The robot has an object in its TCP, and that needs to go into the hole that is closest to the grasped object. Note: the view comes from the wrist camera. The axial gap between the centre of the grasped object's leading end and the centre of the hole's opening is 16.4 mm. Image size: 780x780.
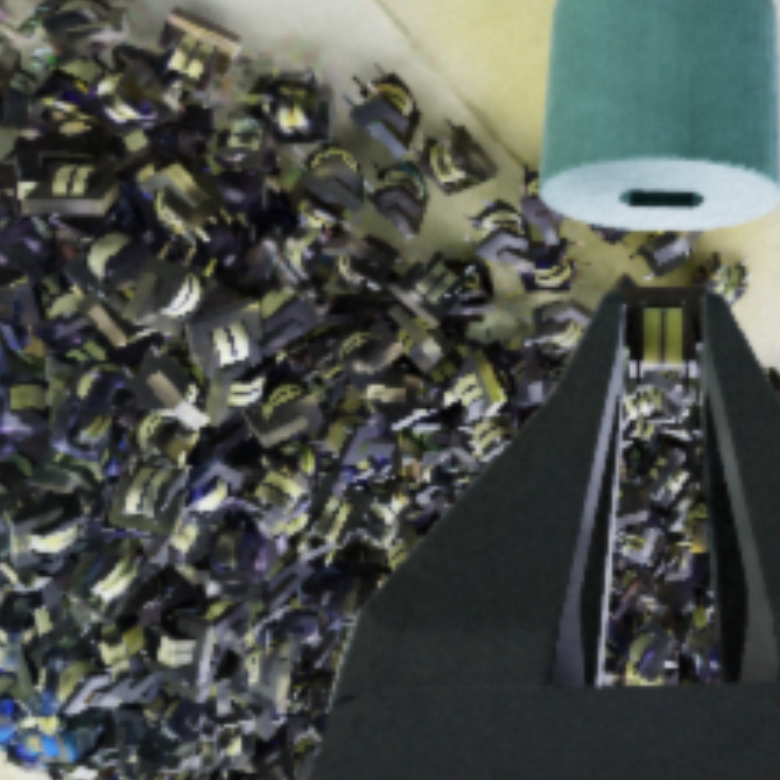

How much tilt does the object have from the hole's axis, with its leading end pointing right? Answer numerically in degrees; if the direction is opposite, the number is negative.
0
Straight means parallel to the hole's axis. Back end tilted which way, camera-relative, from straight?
Toward the camera.
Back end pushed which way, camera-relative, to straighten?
Away from the camera.
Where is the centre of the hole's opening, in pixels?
(661, 199)
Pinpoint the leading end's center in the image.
(663, 289)
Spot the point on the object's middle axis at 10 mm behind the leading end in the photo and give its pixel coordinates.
(662, 344)
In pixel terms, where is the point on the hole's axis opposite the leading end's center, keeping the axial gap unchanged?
(659, 287)
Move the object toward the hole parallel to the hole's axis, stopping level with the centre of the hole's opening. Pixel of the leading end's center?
(665, 202)
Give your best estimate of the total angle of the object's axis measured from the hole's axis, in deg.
8°
